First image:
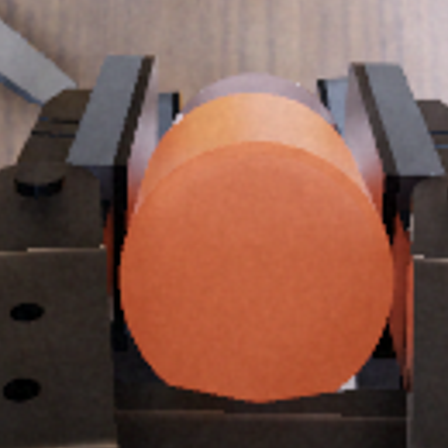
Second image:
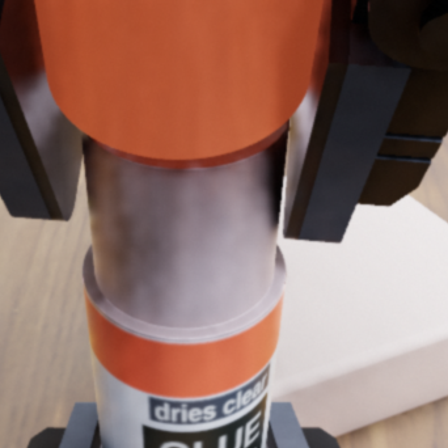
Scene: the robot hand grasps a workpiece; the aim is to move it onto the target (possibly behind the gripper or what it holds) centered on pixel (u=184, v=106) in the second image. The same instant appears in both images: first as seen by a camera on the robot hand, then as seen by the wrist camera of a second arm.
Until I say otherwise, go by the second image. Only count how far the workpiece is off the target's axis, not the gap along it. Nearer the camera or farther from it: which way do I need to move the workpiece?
Farther from it.
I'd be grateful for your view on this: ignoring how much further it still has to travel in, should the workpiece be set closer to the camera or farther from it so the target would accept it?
farther
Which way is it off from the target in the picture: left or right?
Left
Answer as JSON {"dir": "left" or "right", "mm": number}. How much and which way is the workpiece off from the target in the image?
{"dir": "left", "mm": 1}
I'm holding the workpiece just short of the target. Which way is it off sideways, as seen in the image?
Left.
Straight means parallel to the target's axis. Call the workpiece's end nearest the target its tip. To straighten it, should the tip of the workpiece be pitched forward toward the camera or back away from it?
The tip should be pitched forward toward the camera.
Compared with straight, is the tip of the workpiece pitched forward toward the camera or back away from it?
The tip is pitched back away from the camera.
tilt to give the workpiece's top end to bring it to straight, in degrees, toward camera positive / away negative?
-12.4°
